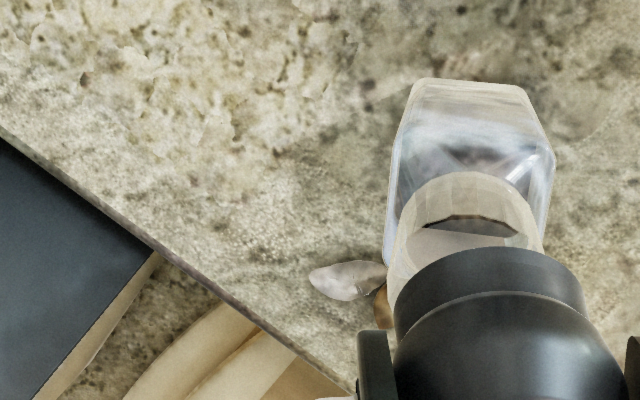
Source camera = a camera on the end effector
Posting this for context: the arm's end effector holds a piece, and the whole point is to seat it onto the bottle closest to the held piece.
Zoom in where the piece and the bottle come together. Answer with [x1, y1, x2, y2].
[290, 80, 610, 400]
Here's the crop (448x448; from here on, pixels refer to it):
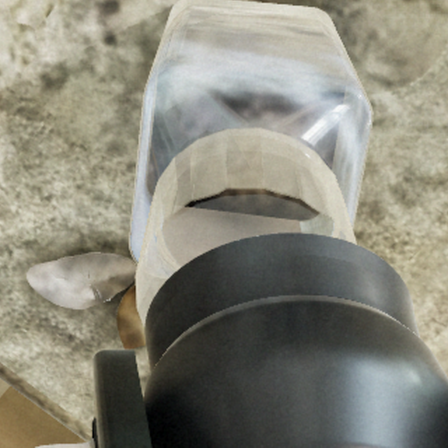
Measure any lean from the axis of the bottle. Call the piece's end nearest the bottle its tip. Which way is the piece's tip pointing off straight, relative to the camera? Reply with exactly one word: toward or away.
toward
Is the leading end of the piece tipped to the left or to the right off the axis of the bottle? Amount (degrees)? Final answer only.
5° left
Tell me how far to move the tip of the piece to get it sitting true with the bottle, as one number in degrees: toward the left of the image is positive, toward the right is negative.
-5°
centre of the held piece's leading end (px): (276, 327)
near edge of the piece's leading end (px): (277, 231)
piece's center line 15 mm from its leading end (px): (288, 394)
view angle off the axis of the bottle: 27°
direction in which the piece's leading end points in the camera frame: [0.05, -0.63, 0.77]
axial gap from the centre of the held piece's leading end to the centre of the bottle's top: 11.7 mm
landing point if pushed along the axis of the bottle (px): (273, 298)
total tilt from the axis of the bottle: 21°
